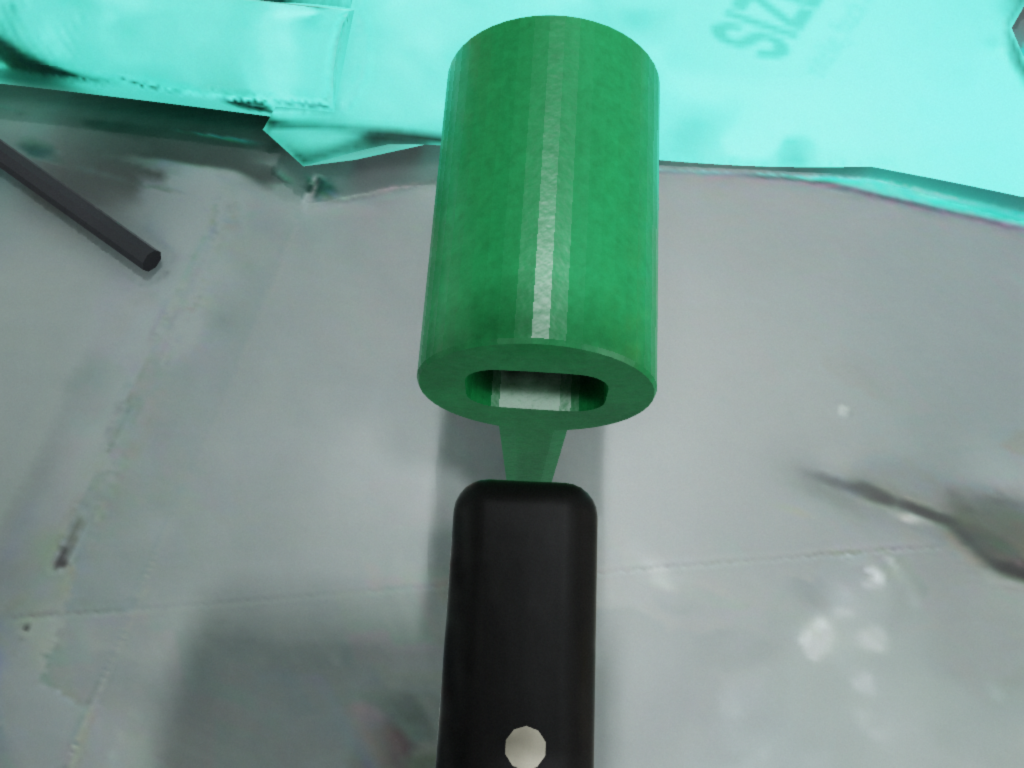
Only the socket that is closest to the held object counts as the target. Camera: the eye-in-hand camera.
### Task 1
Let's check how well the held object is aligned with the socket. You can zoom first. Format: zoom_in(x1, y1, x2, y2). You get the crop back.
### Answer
zoom_in(310, 238, 840, 768)
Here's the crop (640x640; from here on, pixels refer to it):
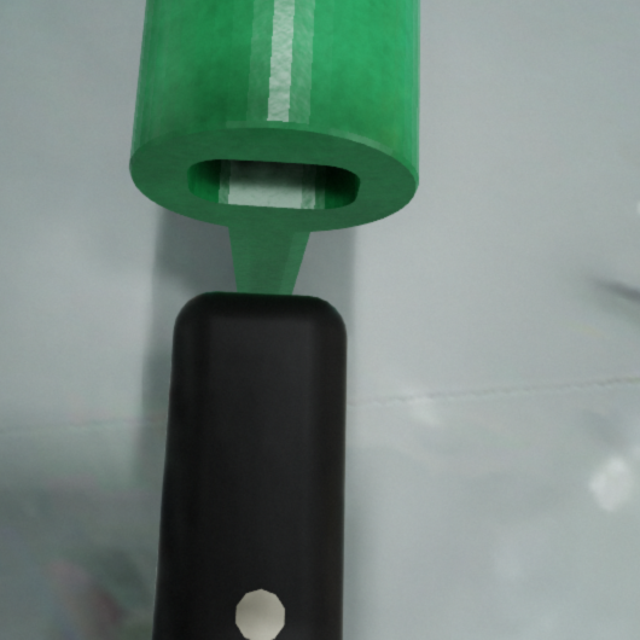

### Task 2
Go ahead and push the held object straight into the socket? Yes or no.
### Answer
Yes. It's lined up and straight, so push it straight in.
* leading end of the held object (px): x=261, y=301
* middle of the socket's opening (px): x=273, y=185
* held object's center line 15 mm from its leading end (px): x=254, y=452
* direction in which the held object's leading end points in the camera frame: [0.05, -0.92, 0.38]
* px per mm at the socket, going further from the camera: 3.5
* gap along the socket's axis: 12.4 mm
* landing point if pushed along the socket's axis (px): x=268, y=185
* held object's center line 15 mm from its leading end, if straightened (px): x=252, y=452
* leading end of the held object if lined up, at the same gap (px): x=266, y=301
